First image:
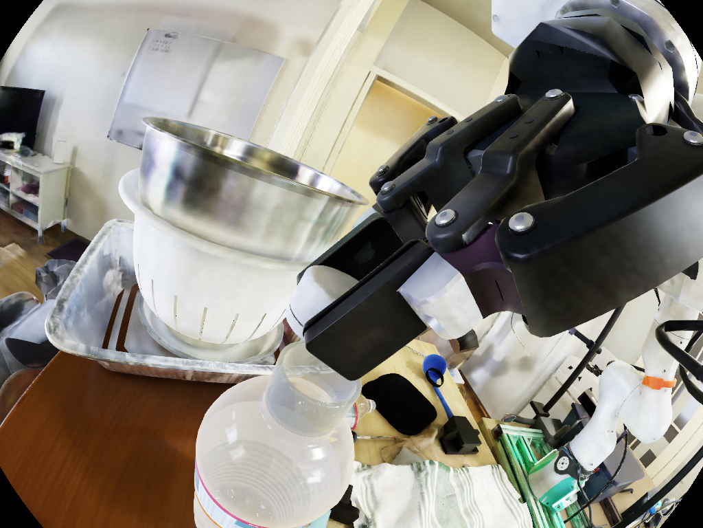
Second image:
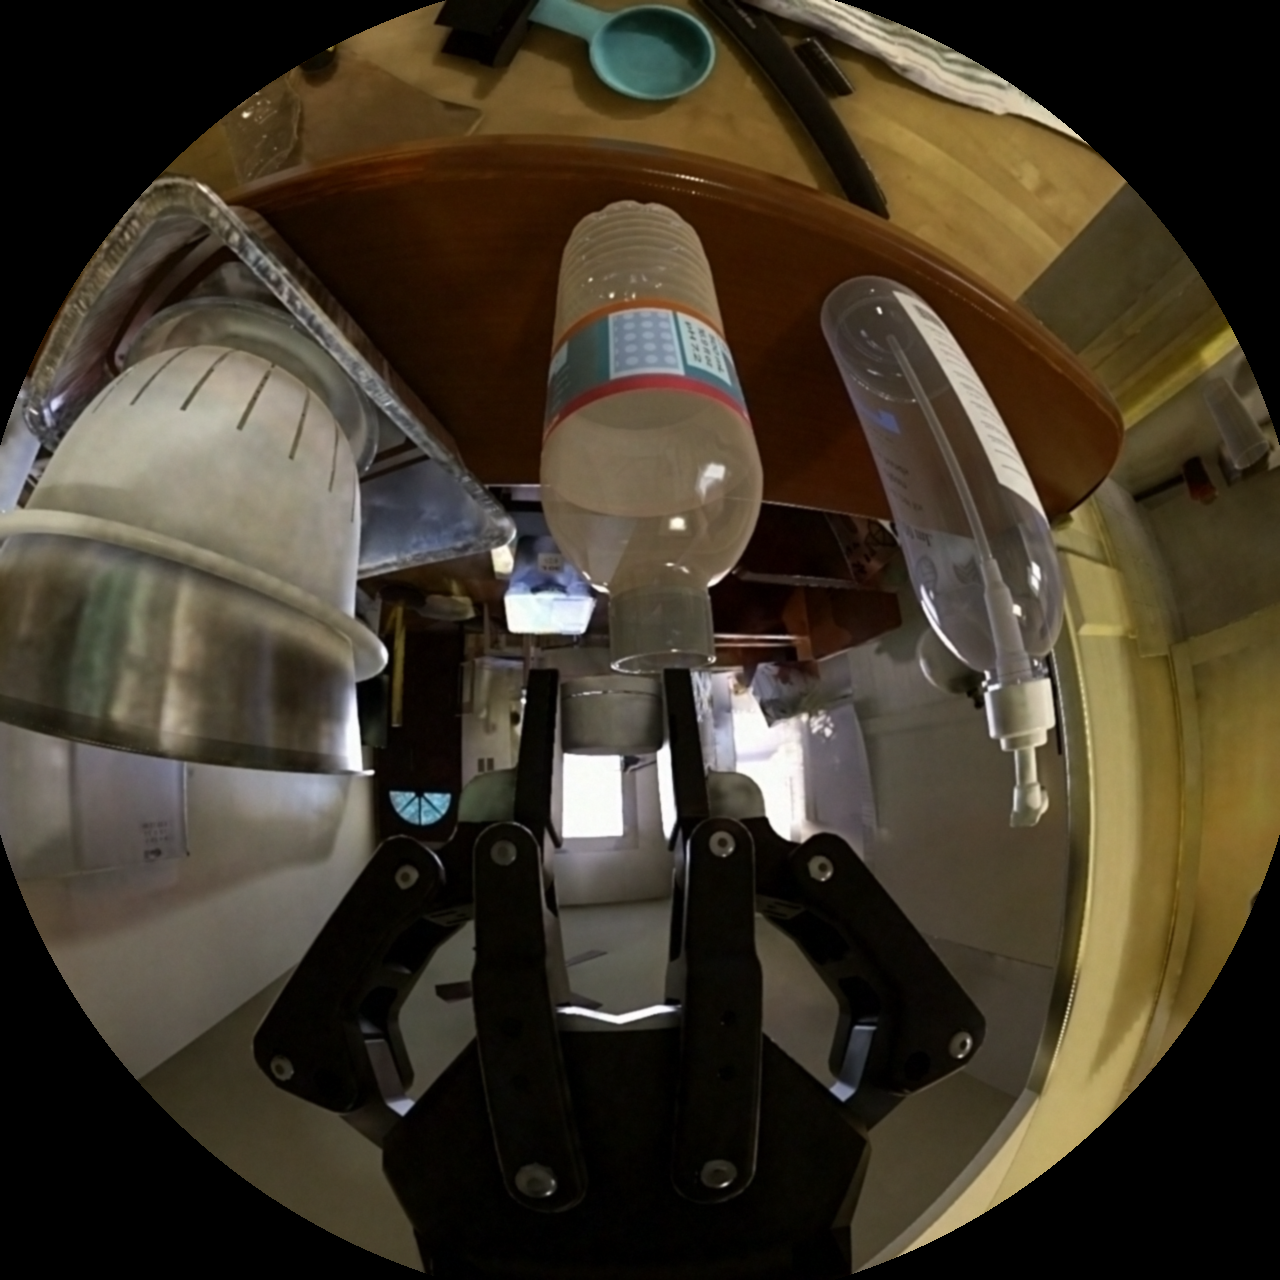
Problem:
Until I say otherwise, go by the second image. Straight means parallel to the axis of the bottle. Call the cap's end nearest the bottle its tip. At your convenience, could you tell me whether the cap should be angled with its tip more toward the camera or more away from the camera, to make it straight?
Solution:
Toward
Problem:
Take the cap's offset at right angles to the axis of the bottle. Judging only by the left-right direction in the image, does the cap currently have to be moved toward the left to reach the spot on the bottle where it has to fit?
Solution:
No
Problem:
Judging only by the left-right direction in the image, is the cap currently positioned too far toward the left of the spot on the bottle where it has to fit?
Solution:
Yes
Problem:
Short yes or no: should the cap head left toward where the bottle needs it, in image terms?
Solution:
No
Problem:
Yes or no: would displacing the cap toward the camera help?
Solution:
No
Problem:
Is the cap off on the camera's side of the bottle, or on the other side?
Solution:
the camera's side
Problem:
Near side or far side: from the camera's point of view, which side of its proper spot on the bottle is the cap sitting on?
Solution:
Near side
